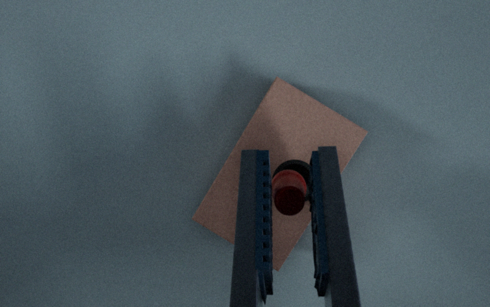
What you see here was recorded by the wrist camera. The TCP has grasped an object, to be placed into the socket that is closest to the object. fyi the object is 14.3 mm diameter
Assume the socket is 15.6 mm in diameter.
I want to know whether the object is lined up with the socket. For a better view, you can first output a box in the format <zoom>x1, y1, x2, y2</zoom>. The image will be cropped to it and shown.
<zoom>250, 130, 350, 230</zoom>
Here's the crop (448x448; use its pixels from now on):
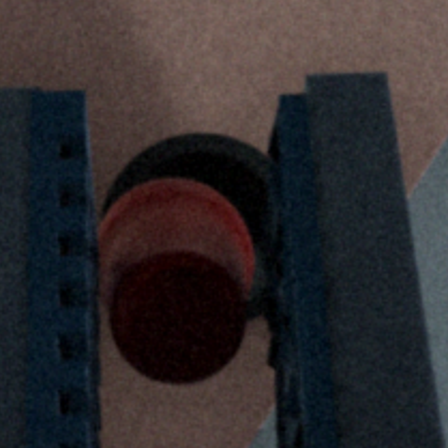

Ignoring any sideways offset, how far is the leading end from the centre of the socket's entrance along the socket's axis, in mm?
Can't tell exactly from nearly end-on: about 0 to 17 mm. A look from the side would help.
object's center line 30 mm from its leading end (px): (177, 314)
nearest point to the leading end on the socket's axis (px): (205, 248)

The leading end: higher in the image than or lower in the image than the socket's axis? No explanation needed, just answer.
lower

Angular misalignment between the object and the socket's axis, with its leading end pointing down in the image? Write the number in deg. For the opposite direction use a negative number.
2
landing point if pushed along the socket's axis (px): (170, 240)
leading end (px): (172, 255)
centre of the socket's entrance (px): (201, 233)

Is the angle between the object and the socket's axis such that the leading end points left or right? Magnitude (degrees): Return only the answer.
right, 1 deg

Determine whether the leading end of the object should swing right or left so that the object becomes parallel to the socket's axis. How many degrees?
left, 1 deg
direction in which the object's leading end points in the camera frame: [0.09, -0.07, 0.99]
